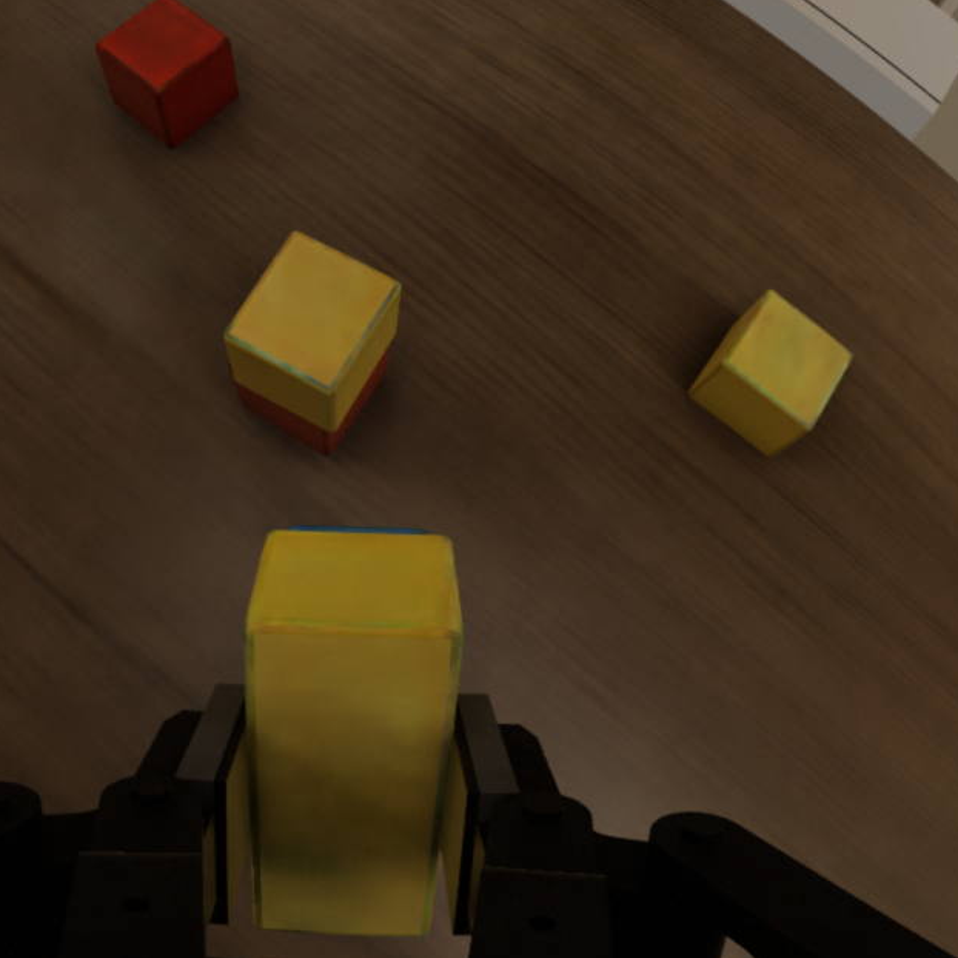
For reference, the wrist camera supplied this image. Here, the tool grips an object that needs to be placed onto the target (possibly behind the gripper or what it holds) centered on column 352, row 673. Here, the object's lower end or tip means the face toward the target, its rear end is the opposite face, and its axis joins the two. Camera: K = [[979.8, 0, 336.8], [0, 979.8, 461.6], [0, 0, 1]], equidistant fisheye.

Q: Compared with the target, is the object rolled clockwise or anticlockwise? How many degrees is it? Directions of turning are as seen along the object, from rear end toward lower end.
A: Clockwise, 0.7°

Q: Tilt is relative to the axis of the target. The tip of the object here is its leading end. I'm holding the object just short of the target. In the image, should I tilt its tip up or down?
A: Down

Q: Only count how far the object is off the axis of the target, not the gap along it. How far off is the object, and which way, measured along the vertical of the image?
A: 4.5 mm toward the bottom

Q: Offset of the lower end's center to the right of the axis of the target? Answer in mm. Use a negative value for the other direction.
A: -0.1

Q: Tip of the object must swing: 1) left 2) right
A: 1

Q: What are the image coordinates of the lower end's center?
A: [352, 692]

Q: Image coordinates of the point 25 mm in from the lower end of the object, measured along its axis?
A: [348, 786]

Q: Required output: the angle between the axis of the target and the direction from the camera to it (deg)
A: 2.8°

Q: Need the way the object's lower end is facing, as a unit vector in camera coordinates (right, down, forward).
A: [0.04, -0.36, 0.93]

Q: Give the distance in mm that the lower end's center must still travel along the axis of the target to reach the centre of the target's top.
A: Unclear when looking along the axis: about 10 to 30 mm. A side view would help.

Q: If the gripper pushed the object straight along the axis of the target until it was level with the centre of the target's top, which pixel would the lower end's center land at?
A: [352, 696]

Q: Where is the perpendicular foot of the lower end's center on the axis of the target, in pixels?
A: [353, 666]
